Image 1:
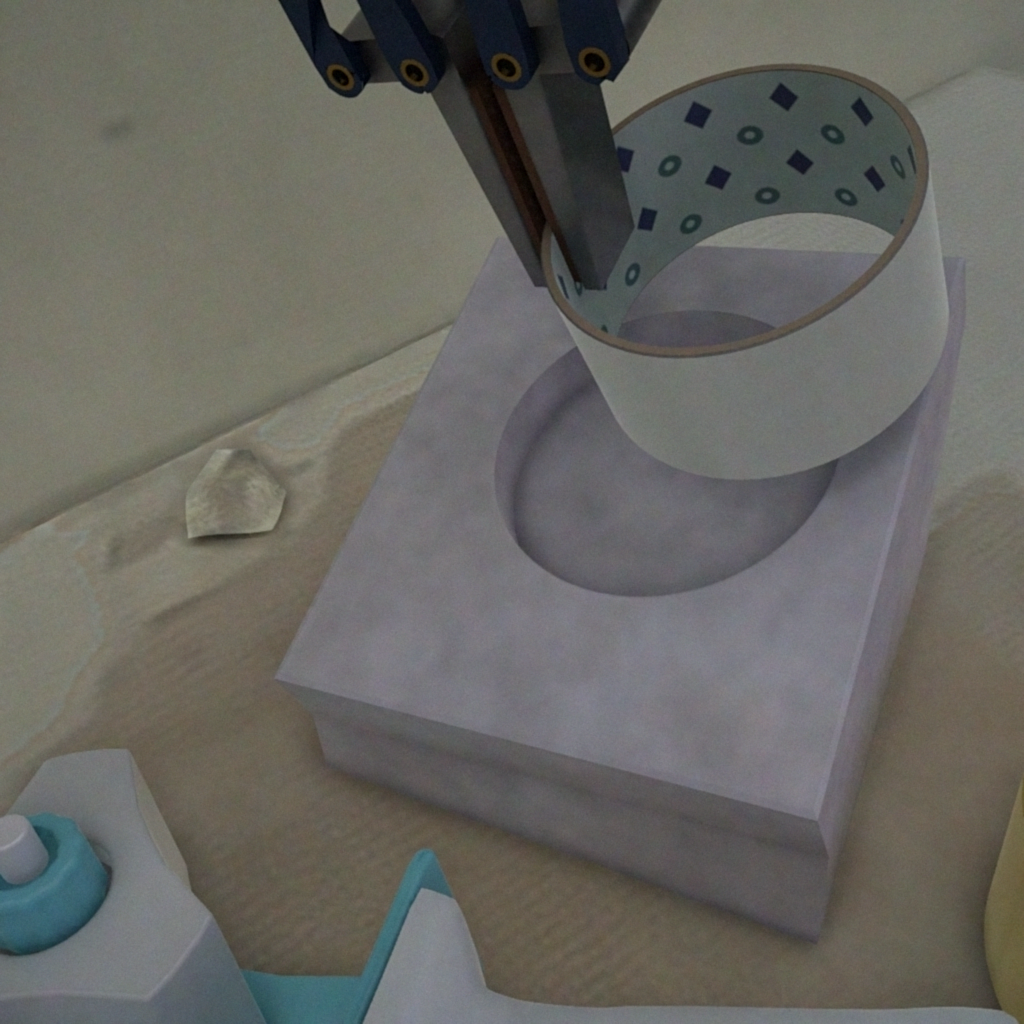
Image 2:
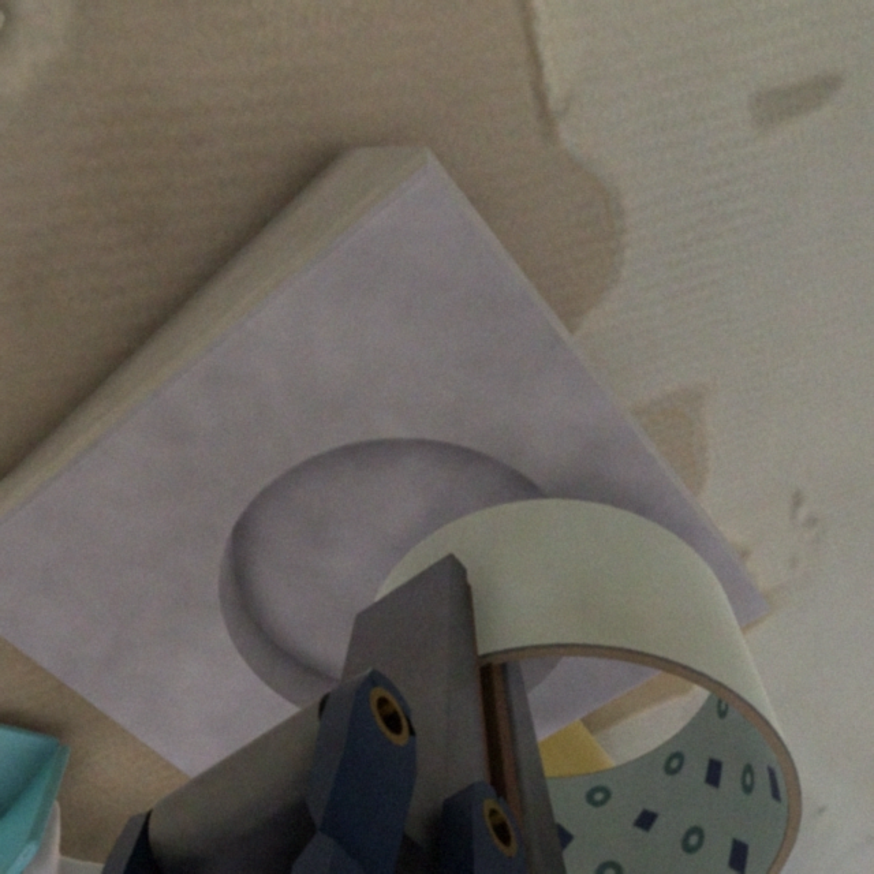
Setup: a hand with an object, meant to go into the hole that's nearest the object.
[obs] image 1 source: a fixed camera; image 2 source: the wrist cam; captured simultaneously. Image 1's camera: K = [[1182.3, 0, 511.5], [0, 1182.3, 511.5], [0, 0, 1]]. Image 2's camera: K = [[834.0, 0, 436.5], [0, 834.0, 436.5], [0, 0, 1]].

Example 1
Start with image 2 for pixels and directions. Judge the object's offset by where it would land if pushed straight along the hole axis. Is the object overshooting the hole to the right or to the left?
right
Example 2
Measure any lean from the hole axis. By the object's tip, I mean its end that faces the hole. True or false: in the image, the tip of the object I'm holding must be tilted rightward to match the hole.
False
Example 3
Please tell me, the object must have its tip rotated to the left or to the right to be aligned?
To the left.
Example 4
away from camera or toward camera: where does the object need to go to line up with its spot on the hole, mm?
toward camera, 6 mm
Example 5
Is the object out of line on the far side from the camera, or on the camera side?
On the far side from the camera, 6 mm.
